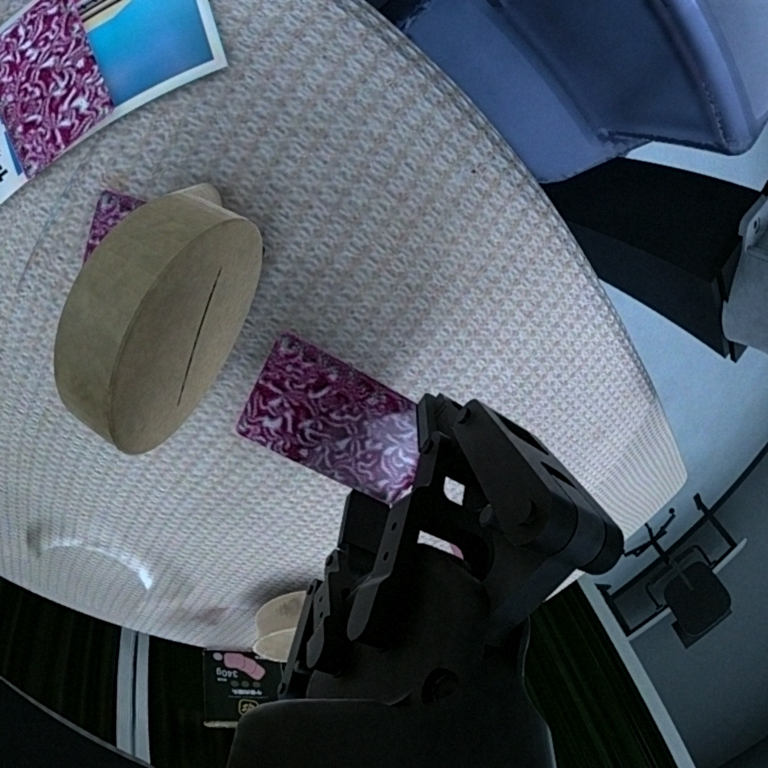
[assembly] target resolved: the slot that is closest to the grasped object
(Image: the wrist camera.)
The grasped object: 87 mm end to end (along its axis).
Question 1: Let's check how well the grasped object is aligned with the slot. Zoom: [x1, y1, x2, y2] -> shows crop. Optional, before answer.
[90, 210, 450, 570]
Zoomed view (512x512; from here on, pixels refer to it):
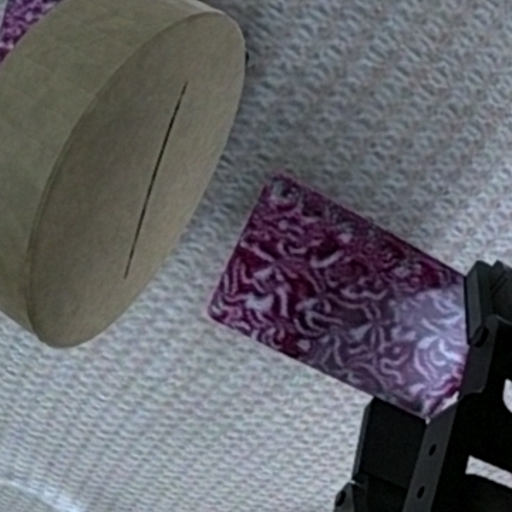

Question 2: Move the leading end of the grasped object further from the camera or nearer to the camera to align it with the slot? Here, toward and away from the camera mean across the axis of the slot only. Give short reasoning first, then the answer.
Leading end at (235, 247), slot at (150, 188)
Gap along the axis ≈ 20.2 mm
Pushed straight in, it lands at (180, 216)
Its miss has a component of 39.2 px further from the camera
Scale that way ≈ 1.15 px/mm
Offset = 39.2 / 1.15 = 34.1 mm
Final answer: nearer

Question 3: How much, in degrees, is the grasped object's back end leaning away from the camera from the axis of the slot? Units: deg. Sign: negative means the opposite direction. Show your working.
If it were straight, the grasped object would be seen about 79° from end-on
It's seen about 85° from end-on
Its back end leans 85 - 79 = 6° further from the camera, so its leading end points nearer to the camera
Final answer: 6

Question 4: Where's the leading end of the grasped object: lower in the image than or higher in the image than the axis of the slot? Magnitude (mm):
lower, 2.7 mm
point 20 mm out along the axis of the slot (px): (216, 225)
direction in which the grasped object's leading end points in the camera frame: [-0.85, -0.47, -0.22]
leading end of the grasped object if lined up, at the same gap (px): (217, 225)
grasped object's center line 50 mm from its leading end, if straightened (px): (380, 324)
